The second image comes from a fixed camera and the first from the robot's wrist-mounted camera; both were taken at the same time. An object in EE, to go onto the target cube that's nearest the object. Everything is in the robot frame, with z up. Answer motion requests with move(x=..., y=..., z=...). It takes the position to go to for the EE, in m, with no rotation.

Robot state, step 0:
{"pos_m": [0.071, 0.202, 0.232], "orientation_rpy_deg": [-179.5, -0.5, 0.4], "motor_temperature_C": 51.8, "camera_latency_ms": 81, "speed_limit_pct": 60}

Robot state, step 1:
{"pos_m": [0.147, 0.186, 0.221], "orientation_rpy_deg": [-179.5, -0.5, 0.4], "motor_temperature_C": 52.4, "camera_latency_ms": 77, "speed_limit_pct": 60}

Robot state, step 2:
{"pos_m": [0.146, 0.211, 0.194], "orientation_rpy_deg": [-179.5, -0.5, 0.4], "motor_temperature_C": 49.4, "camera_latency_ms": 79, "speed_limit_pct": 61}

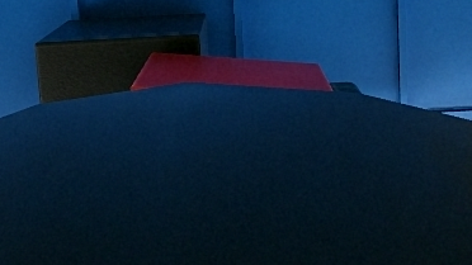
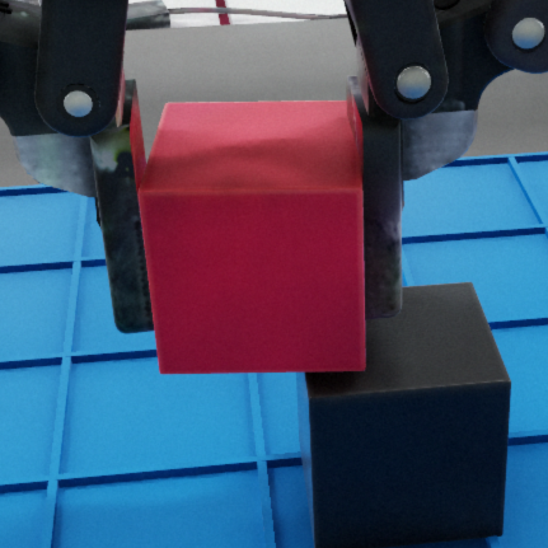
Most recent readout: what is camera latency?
79 ms
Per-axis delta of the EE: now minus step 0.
[0.075, 0.009, -0.038]
